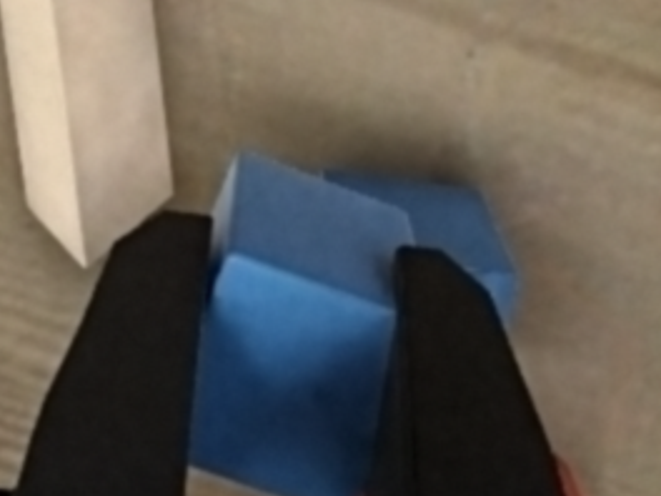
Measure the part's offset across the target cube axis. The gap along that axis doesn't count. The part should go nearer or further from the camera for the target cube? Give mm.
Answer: Further, 18.0 mm.
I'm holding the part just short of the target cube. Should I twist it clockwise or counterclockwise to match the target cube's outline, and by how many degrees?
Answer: Counterclockwise, 13 degrees.
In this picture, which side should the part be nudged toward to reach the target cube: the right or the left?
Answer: It should be nudged toward the right.
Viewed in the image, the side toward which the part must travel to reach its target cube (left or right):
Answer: Right
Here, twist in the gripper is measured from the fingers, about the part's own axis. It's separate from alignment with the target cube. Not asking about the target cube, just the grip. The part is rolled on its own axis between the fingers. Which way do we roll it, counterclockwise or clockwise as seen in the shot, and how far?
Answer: Counterclockwise, 14°
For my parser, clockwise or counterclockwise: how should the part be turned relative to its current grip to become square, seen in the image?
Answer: counterclockwise
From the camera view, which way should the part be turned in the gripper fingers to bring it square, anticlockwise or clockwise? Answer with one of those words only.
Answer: anticlockwise
